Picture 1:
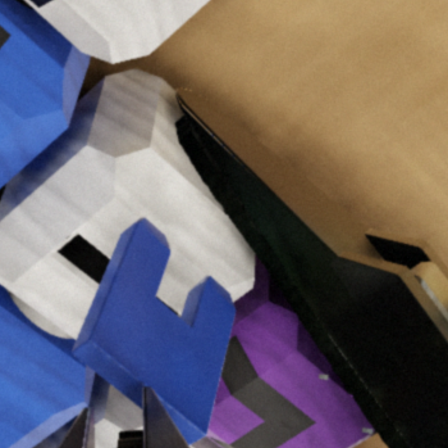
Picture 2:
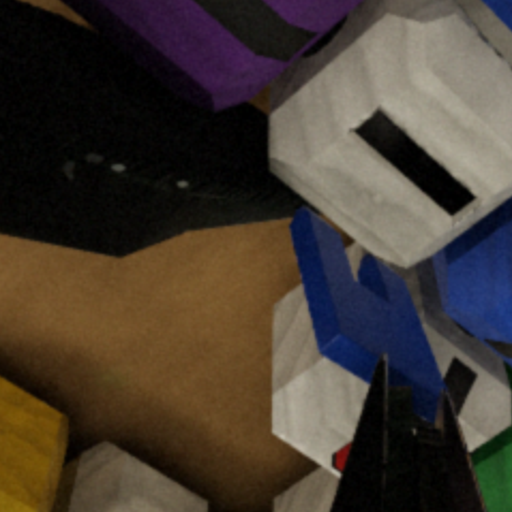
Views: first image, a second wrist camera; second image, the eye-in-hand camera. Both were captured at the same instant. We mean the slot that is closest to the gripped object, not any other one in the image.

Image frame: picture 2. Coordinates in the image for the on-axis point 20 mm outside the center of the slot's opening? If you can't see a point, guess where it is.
(442, 284)

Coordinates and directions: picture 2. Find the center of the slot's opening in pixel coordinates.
(416, 167)

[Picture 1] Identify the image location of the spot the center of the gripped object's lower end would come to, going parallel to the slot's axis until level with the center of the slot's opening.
(186, 239)

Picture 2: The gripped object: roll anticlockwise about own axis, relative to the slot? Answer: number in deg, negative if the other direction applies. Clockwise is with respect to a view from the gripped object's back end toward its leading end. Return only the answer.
1

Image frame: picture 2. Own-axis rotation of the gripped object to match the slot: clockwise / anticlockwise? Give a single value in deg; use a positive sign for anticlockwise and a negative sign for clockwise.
-1

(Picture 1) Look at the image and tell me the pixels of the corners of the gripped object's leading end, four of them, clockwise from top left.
(131, 219), (143, 210), (236, 293), (223, 301)

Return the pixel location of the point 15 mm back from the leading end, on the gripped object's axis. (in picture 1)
(156, 345)

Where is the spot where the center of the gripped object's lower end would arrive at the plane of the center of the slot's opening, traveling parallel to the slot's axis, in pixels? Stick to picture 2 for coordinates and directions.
(341, 220)

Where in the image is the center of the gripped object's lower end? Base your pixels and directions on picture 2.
(343, 239)

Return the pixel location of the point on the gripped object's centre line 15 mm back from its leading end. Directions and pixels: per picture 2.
(372, 328)

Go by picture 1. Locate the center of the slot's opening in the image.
(118, 286)

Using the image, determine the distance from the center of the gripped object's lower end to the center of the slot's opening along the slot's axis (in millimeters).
3.6

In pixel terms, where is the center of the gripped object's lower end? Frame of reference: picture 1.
(184, 257)

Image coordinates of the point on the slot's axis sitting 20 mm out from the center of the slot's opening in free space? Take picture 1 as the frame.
(97, 402)

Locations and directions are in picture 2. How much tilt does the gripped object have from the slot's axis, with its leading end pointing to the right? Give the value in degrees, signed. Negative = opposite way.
-8

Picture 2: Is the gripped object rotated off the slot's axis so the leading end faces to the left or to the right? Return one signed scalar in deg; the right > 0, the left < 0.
-8

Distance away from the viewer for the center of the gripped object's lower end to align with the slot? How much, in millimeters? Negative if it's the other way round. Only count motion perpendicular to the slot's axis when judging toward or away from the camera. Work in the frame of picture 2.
-5.9

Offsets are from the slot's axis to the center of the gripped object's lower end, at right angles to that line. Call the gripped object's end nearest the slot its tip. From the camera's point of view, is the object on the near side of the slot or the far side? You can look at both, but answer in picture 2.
The far side.

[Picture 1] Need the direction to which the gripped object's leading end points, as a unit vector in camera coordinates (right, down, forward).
[0.14, -0.57, 0.81]
